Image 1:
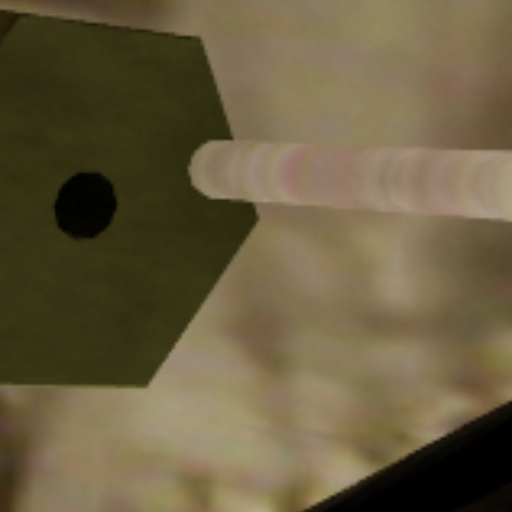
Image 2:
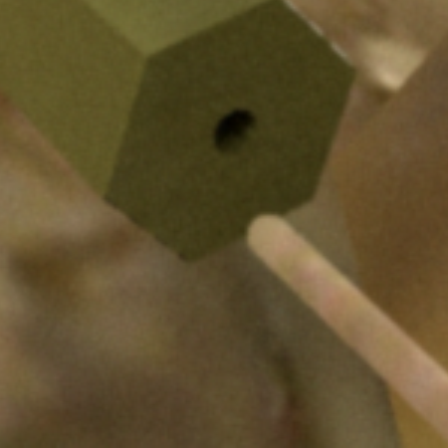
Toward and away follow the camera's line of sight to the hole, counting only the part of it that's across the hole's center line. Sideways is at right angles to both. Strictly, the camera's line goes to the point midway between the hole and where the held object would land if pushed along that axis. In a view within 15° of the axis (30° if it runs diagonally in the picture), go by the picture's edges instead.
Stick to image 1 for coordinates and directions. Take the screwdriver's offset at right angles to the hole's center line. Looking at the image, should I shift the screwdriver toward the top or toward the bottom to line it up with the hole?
Shift it toward the bottom of the image.
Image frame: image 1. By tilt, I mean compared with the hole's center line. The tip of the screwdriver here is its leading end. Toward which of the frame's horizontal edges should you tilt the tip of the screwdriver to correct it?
Toward the top edge
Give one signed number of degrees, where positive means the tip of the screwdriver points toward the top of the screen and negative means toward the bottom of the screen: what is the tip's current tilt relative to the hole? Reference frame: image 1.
-3.9
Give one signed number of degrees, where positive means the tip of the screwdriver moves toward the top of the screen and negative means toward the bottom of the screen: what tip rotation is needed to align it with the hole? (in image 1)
3.9
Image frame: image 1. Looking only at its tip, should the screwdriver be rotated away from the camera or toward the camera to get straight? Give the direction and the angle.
Toward the camera, 2.4°
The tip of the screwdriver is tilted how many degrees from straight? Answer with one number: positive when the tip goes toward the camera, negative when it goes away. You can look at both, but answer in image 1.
-2.4°
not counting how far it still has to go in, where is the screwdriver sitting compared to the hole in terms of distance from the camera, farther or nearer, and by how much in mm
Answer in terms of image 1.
farther, 3.2 mm
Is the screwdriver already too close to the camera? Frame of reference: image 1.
No
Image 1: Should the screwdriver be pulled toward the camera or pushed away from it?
pulled
